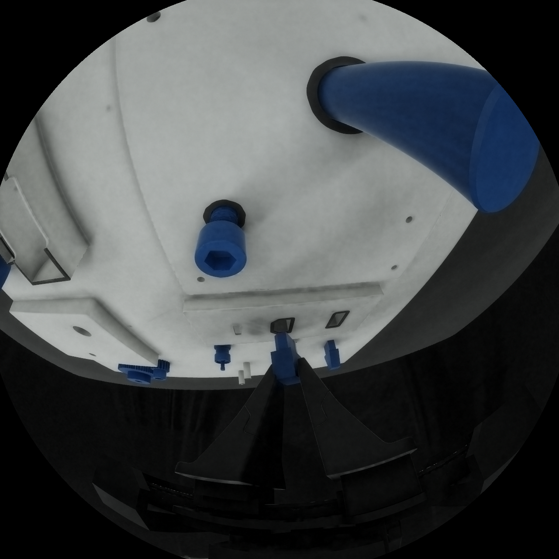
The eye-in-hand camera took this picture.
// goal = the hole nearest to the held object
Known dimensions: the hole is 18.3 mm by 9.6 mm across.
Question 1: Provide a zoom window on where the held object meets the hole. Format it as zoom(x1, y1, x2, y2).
zoom(240, 280, 350, 390)
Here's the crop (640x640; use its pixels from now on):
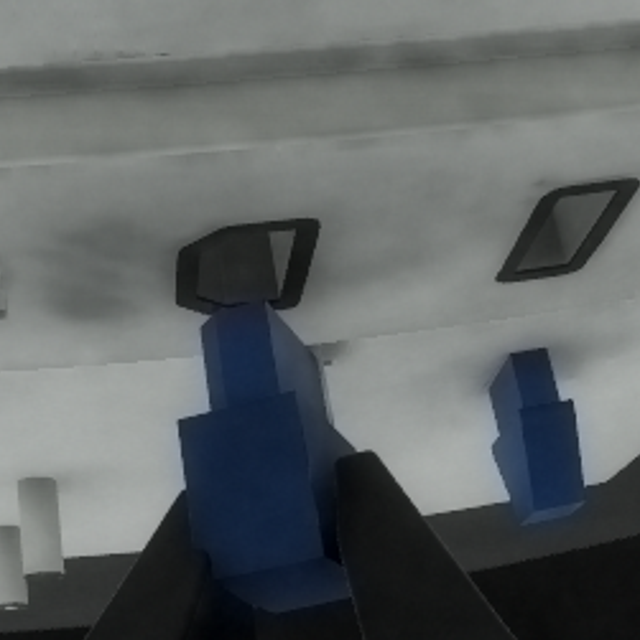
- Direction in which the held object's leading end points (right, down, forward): [-0.13, -0.75, 0.65]
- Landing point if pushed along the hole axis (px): (247, 278)
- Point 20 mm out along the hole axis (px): (271, 450)
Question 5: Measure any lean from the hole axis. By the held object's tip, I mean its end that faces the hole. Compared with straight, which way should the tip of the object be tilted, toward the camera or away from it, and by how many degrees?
Toward the camera, 3°
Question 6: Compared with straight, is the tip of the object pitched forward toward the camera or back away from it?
The tip is pitched back away from the camera.
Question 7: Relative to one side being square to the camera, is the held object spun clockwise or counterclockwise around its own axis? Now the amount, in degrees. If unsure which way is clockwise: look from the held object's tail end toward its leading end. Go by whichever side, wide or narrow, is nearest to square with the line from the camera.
Counterclockwise, 16°
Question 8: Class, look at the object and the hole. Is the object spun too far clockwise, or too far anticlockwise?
anticlockwise
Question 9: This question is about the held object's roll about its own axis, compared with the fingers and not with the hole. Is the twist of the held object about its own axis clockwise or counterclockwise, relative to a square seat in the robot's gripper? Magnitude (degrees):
Counterclockwise, 7°
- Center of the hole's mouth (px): (243, 273)
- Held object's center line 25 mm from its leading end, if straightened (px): (293, 568)
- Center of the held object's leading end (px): (256, 339)
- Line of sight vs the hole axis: 66°
